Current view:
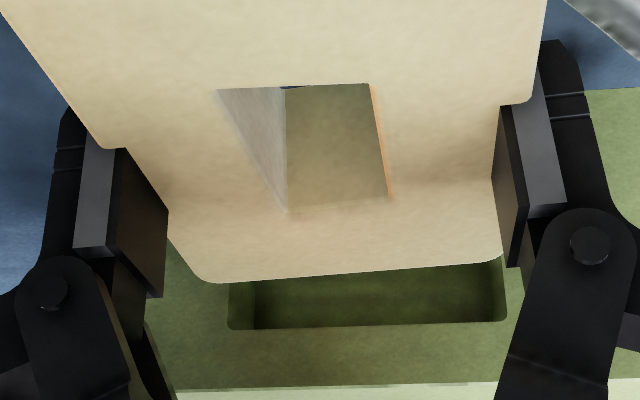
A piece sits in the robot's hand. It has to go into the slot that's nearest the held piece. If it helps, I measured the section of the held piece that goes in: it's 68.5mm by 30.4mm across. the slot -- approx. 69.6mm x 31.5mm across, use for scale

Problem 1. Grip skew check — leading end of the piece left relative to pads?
yes
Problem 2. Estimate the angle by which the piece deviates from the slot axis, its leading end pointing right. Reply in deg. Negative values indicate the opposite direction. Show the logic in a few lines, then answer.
Leading end at [346, 214]
50 mm back along its center line: [324, 86]
If it were straight, that would be at [320, 86]
The difference has a component of 4.3 px right
At about 5.78 px/mm, that's 4.3 / 5.78 = 0.7 mm
Its back end leans asin(0.7 / 50) = 1° that way, so its leading end points left
Answer: -1
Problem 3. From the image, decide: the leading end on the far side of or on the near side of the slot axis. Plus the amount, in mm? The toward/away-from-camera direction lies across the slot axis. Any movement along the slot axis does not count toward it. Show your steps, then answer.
Leading end at [346, 214], slot at [363, 266]
Gap along the axis ≈ 24.6 mm
Pushed straight in, it lands at [354, 256]
Its miss has a component of 11.6 px to the far side
Scale that way ≈ 3.58 px/mm
Offset = 11.6 / 3.58 = 3.2 mm
Answer: 3.2 mm to the far side
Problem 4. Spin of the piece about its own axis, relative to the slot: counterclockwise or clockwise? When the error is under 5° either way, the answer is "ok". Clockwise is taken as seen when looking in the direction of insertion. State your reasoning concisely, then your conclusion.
Across its leading end, its midline runs from [210, 226] to [485, 202]
Matched to the slot, that would run from [211, 220] to [486, 208]
So it's rolled about 3° counterclockwise
Answer: ok
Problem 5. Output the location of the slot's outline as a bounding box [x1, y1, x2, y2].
[226, 205, 508, 330]
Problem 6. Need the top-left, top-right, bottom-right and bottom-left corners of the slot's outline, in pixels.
[233, 218], [495, 205], [508, 321], [226, 330]
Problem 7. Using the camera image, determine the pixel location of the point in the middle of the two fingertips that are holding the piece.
[314, 76]
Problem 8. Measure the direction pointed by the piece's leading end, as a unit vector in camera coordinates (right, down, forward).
[0.11, 0.46, 0.88]
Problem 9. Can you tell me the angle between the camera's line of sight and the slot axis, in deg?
23
